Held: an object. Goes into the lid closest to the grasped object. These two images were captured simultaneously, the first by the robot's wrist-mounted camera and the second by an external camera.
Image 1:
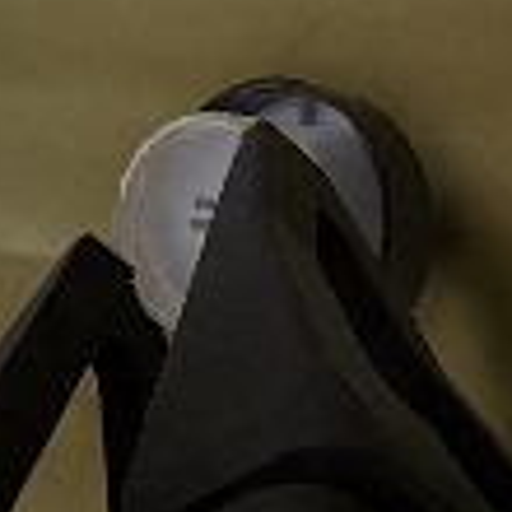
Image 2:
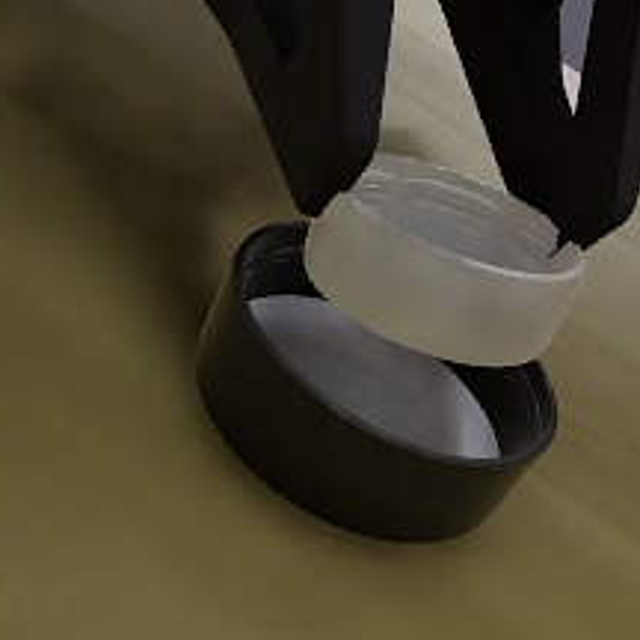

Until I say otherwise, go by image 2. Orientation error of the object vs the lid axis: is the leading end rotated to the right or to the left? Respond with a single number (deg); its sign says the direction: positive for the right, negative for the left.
9
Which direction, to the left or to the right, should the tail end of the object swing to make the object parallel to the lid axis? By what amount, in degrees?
9 deg right
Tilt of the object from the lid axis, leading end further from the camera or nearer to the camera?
nearer
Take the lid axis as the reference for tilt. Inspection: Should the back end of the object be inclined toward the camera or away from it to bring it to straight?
The back end should be inclined 2° toward the camera.
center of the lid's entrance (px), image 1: [262, 222]
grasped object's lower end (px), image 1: [242, 223]
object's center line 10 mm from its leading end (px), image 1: [208, 224]
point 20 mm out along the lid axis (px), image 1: [176, 216]
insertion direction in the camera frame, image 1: [0.58, 0.23, 0.78]
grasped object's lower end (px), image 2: [426, 296]
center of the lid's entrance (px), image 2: [406, 329]
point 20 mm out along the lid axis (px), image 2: [493, 187]
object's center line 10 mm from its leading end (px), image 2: [457, 217]
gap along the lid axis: 4.9 mm
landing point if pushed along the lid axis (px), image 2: [407, 328]
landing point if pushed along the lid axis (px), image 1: [262, 224]
